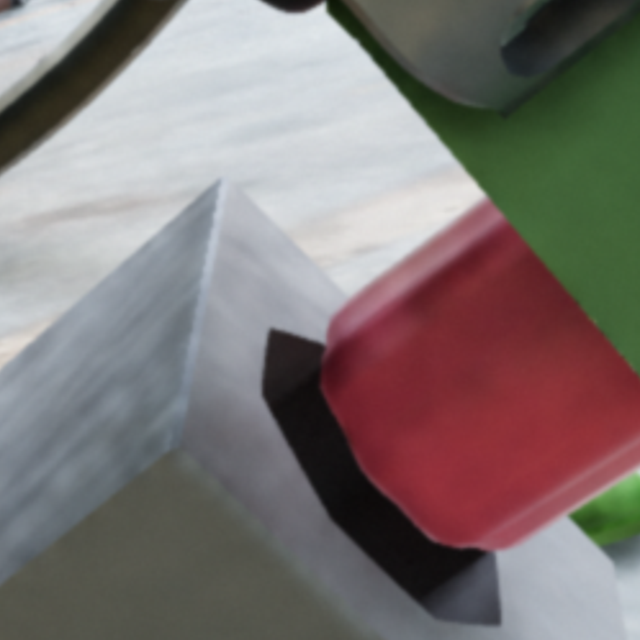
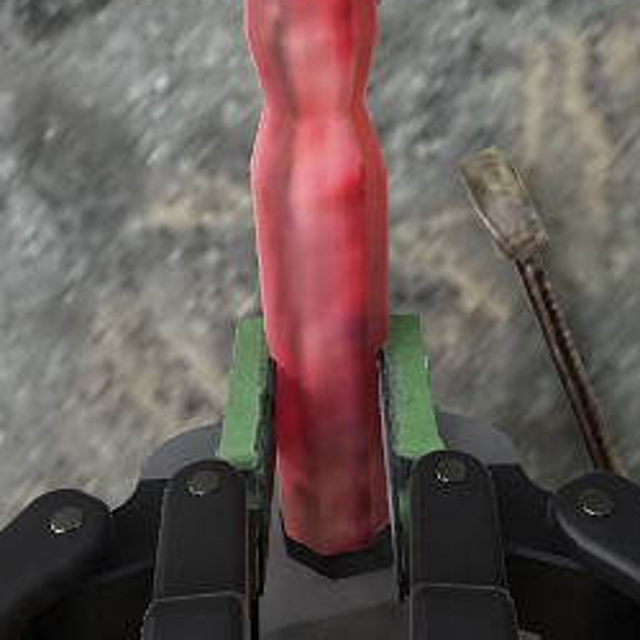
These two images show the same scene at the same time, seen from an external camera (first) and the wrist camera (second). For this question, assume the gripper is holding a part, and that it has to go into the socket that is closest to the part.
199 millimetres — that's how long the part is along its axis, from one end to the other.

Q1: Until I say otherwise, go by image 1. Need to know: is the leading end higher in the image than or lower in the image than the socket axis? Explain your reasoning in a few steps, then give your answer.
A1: Leading end at (399, 444), socket at (384, 475)
Gap along the axis ≈ 1.9 mm
Pushed straight in, it lands at (381, 458)
Its miss has a component of 15.9 px up in the image
Scale that way ≈ 12.37 px/mm
Offset = 15.9 / 12.37 = 1.3 mm
Answer: higher
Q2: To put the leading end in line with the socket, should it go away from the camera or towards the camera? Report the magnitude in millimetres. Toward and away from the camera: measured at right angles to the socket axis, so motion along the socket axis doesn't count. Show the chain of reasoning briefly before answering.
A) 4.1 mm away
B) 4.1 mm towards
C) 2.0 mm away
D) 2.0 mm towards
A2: Image 1: leading end at (399, 444), socket at (384, 475)
Image 2: leading end at (336, 515), socket at (347, 518)
Let g be the gap along the axis, d the offset away from image 1's camera, and s the offset downward in image 1
s ≈ -1.3 mm
In image 1 it looks 2.5 mm out along the axis: 0.94 g + 0.33 d = 2.5
In image 2 it looks -2.3 mm across the axis (right is positive): -0.95 d + 0.31 s = -2.3
Solving: g = 2.0 mm, d = 2.0 mm
Answer: D
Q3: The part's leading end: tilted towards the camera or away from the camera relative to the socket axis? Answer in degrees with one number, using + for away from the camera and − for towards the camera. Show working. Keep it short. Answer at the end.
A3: If it were straight, the part would be seen about 71° from end-on
It's seen about 68° from end-on
Its rear end leans 71 - 68 = 3° towards the camera, so its leading end points away from the camera
Answer: +3
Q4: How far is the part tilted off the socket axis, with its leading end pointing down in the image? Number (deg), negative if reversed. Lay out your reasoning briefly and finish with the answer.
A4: Leading end at (399, 444)
10 mm back along its center line: (497, 377)
If it were straight, that would be at (496, 372)
The difference has a component of 4.3 px down in the image
At about 12.73 px/mm, that's 4.3 / 12.73 = 0.3 mm
Its rear end leans asin(0.3 / 10) = 2° that way, so its leading end points up in the image
Answer: -2
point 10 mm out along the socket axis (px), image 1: (481, 403)
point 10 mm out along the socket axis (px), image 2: (342, 484)
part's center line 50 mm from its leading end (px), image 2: (323, 319)
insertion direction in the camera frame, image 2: [0.12, 0.90, 0.42]
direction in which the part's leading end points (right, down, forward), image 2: [0.06, 0.91, 0.41]
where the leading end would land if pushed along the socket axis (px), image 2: (337, 522)
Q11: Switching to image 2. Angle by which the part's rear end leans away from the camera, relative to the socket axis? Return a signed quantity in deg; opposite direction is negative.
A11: +1
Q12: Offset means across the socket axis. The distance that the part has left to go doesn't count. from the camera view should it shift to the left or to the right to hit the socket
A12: to the right
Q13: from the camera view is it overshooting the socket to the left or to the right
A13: to the left
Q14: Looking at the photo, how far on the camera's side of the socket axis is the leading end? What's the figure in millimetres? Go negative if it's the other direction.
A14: +0.6
